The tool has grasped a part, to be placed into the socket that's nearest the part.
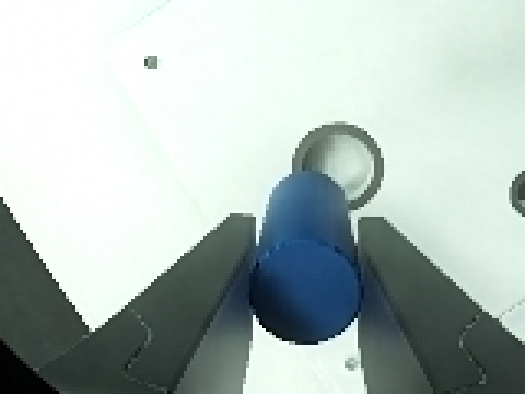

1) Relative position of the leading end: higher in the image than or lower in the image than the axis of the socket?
Lower
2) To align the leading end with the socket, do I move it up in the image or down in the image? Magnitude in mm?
2.3 mm up
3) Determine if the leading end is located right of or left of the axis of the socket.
Left
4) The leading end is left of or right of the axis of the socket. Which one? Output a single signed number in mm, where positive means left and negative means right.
6.9
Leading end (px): (307, 209)
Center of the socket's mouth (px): (337, 168)
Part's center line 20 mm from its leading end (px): (306, 237)
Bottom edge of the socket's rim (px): (337, 203)
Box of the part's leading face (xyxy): [267, 170, 348, 247]
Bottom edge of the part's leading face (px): (308, 247)
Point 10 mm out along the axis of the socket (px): (339, 176)
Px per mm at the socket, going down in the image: 4.1
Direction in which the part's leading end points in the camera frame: [-0.03, -0.05, 1.00]
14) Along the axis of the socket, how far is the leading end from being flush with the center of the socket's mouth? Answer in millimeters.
Unclear from nearly end-on: probably 20 to 40 mm. A side view would help.
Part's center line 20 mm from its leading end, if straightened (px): (306, 236)
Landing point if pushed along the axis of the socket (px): (309, 178)
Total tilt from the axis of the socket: 1°
